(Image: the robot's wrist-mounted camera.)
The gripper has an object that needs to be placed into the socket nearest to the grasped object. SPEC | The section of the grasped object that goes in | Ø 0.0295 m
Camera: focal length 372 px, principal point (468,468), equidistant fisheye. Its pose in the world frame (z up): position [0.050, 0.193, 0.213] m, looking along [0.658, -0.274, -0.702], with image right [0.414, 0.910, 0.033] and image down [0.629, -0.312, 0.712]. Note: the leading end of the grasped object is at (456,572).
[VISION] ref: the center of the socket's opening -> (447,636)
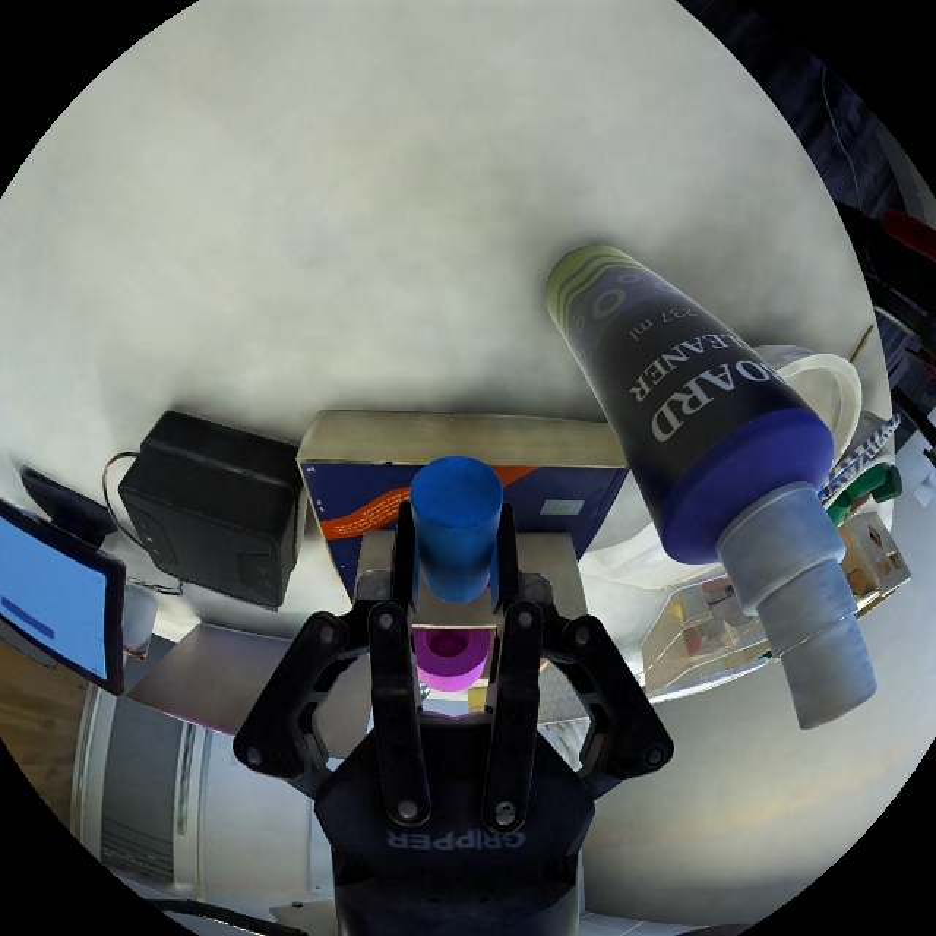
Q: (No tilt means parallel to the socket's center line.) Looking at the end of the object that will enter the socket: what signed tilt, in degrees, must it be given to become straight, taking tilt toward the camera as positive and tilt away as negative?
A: 3°
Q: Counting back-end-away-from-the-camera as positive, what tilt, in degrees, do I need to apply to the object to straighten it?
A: 3 degrees
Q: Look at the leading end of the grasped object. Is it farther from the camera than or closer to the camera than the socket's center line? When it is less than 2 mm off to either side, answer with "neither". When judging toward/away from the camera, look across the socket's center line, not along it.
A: closer
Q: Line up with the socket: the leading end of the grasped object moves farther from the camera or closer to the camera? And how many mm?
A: 4.9 mm farther
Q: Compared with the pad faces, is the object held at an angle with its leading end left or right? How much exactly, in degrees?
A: 2° right
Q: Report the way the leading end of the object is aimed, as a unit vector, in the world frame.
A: [0.90, -0.43, -0.05]
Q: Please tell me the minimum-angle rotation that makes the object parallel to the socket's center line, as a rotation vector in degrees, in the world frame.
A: [-1, -3, -1]
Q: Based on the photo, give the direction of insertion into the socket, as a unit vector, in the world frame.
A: [0.90, -0.44, 0.00]
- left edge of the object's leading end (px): (423,573)
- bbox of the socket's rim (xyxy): [424, 615, 470, 657]
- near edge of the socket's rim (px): (447,657)
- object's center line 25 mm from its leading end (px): (456,544)
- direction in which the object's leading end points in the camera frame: [-0.02, 0.66, 0.75]
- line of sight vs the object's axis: 26°
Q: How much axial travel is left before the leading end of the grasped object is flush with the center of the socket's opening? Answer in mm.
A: Unclear from this far: roughly 95 to 123 mm. A closer look would help.
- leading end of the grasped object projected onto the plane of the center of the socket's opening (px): (456,642)
